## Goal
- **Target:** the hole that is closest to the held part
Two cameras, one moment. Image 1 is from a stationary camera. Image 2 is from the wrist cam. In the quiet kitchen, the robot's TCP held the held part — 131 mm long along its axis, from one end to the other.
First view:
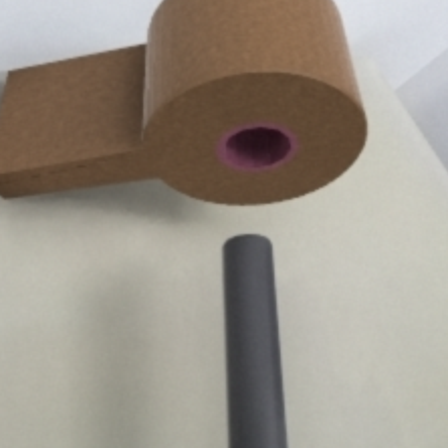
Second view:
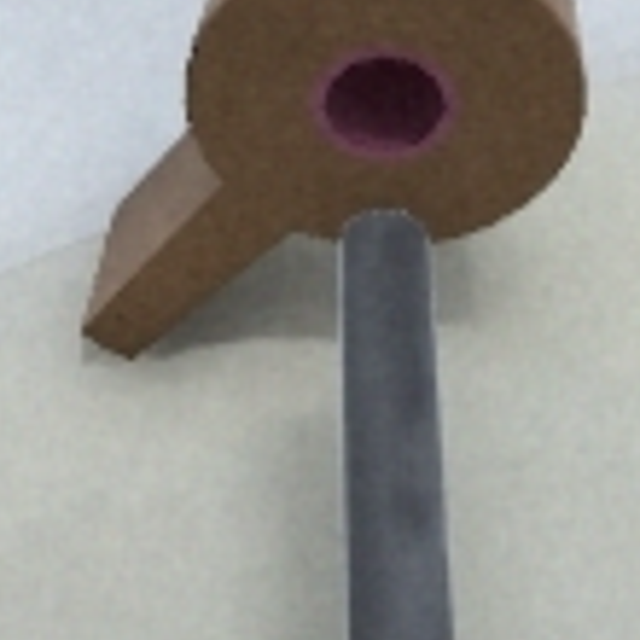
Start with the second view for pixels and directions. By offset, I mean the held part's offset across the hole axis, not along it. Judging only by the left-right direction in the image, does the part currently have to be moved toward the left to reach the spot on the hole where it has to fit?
Yes
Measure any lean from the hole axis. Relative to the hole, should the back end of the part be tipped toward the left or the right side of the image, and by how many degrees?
Toward the left side, 4 degrees
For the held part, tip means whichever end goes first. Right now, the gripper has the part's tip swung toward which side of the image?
Left
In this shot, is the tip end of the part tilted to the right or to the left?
It's tilted to the left.
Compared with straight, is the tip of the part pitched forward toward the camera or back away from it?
The tip is pitched forward toward the camera.
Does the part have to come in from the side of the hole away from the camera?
Yes
